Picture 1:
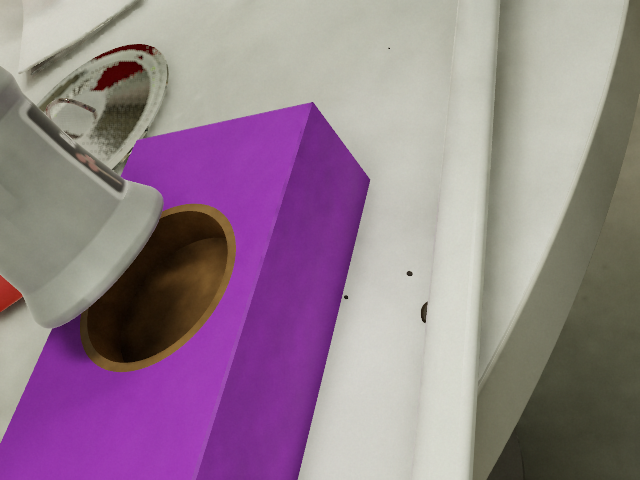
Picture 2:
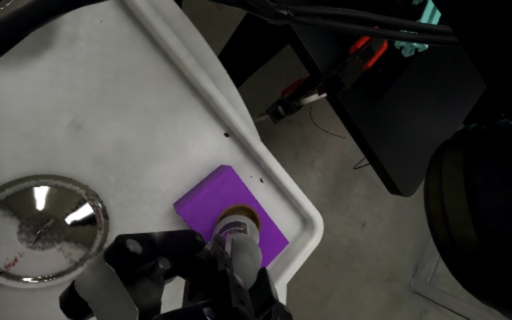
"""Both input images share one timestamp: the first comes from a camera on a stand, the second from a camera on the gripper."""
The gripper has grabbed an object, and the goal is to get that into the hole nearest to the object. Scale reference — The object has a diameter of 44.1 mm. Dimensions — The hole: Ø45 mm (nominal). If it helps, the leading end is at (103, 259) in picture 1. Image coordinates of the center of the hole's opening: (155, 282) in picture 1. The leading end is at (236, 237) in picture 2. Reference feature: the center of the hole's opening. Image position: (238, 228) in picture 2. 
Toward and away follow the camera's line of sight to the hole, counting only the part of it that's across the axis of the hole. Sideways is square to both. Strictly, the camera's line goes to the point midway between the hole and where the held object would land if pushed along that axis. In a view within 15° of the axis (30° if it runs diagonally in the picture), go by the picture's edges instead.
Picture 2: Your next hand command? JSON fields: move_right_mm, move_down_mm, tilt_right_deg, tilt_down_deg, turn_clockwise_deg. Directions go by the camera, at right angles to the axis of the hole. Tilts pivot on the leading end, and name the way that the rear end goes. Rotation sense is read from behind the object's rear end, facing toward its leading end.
{"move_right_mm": 6.5, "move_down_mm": -4.5, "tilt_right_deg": 18, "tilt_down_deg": -1, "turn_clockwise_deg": 0}
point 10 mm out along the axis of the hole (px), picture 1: (129, 262)
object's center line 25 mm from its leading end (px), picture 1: (24, 194)
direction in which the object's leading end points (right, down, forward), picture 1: [0.64, 0.64, 0.43]
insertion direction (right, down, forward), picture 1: [0.48, 0.54, 0.69]
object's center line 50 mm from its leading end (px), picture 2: (236, 261)
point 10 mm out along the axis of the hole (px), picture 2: (241, 231)
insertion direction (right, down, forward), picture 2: [-0.40, -0.01, 0.92]
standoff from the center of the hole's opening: 11.7 mm
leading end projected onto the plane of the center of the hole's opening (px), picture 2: (232, 233)
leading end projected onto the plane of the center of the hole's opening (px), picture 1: (134, 282)
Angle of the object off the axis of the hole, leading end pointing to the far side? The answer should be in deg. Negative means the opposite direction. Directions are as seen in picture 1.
-18
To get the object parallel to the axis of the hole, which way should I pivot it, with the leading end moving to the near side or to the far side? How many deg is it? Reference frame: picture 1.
far side, 18 degrees
